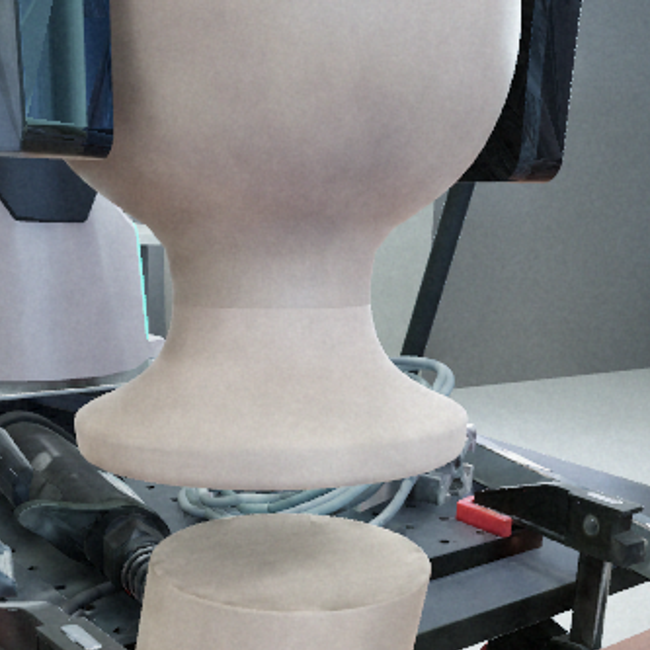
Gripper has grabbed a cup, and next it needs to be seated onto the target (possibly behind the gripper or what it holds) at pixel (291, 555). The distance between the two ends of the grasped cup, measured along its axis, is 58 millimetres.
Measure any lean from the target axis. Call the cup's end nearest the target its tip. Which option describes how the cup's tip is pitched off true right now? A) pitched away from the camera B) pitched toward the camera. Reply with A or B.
B

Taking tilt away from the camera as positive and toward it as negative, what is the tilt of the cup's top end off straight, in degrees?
+3°

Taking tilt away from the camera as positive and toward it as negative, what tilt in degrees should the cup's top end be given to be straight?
-3°

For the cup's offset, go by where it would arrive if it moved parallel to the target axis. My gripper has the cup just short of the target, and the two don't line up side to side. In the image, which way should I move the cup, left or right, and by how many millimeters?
Right, 2 mm

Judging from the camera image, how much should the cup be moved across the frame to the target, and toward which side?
2 mm toward the right

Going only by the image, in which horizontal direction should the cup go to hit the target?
Rightward

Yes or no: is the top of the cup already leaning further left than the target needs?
yes
